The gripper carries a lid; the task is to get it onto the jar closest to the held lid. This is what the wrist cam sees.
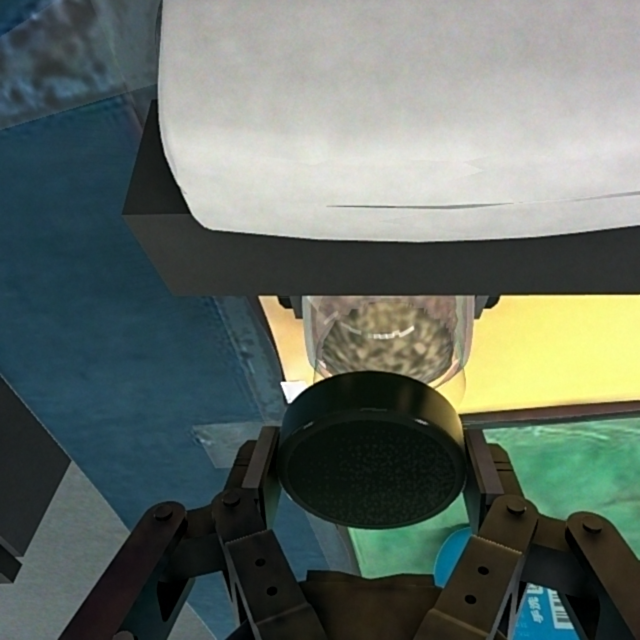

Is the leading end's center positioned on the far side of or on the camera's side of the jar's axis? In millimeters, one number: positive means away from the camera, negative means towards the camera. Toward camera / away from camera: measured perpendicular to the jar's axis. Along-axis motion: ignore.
0

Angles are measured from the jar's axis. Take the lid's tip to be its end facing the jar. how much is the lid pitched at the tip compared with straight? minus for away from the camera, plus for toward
-3°

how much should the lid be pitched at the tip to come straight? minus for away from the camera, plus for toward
+3°

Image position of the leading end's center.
(370, 435)

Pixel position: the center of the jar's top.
(387, 369)

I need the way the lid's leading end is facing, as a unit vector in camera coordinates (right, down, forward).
[0.08, -0.60, 0.80]

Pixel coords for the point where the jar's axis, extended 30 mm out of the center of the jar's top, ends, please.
(389, 427)

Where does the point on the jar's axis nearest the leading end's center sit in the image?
(389, 435)

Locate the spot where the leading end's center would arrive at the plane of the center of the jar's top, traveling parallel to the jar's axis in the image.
(370, 369)
